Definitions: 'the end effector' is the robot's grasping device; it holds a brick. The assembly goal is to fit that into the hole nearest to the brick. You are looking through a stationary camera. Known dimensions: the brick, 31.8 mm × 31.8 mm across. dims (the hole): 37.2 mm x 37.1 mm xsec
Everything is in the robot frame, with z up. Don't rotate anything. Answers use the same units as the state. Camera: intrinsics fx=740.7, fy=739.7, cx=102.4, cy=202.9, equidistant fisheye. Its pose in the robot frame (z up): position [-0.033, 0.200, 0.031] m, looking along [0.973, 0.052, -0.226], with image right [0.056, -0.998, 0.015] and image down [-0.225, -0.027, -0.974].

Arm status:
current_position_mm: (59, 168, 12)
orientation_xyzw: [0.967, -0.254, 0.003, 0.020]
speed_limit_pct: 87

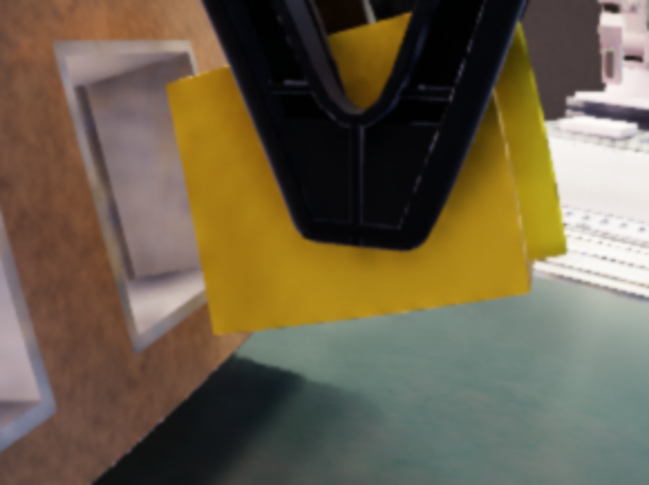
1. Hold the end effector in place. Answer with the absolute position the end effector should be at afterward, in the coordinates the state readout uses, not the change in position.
(59, 168, 12)

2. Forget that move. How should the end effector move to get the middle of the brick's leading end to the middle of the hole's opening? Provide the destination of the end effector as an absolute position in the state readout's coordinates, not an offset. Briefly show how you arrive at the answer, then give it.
Now at (59, 168, 12)
Move by (6, 10, 2)
x: 59 + 6 = 65
y: 168 + 10 = 178
z: 12 + 2 = 14
Answer: (65, 178, 14)
